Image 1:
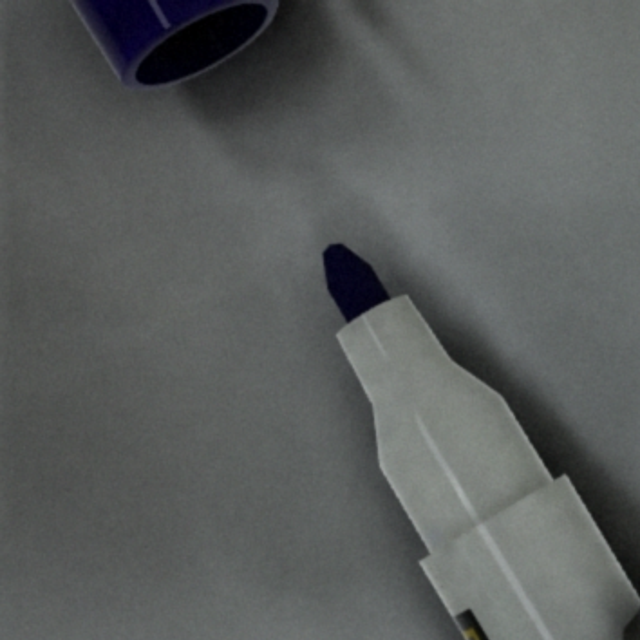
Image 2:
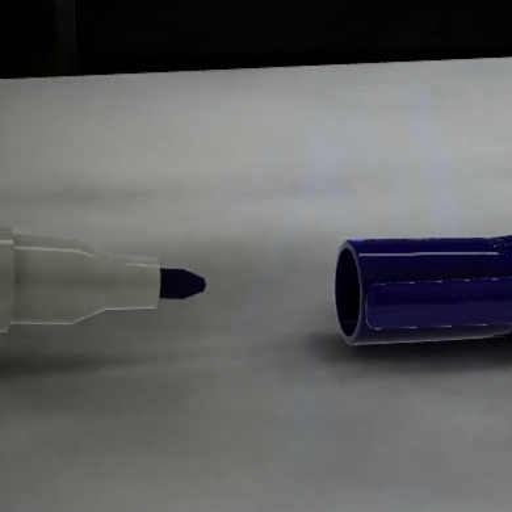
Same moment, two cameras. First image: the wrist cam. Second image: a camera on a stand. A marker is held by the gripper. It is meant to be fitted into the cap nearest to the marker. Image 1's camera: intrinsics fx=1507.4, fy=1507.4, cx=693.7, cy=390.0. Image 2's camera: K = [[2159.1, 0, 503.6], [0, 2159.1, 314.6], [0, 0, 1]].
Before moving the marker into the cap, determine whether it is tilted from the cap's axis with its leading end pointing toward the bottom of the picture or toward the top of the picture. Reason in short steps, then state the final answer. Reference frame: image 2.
Leading end at [206, 284]
20 mm back along its center line: [67, 280]
If it were straight, that would be at [67, 289]
The difference has a component of 8.9 px toward the top of the picture
At about 7.05 px/mm, that's 8.9 / 7.05 = 1.3 mm
Its rear end leans asin(1.3 / 20) = 4° that way, so its leading end points toward the bottom of the picture
Answer: Down
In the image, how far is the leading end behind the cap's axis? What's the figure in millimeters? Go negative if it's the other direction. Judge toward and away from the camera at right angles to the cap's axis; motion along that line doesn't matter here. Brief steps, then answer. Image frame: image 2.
Image 2: leading end at [206, 284], cap at [347, 292]
Image 1: leading end at [329, 244], cap at [202, 44]
Let g be the gap along the axis, d the offset away from image 2's camera, and s the offset downward in image 2
s ≈ -1.8 mm
In image 2 it looks 20.3 mm out along the axis: 0.96 g + 0.28 d = 20.3
In image 1 it looks 0.1 mm across the axis (right is positive): -0.89 d + 0.46 s = 0.1
Solving: g = 21.4 mm, d = -1.0 mm
Answer: -1.0
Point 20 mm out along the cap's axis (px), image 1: [321, 234]
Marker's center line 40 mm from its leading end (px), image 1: [559, 628]
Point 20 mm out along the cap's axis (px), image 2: [215, 296]
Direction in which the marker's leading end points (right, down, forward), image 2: [0.93, 0.03, 0.35]
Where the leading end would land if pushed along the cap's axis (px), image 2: [349, 280]
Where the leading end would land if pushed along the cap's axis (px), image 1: [199, 37]
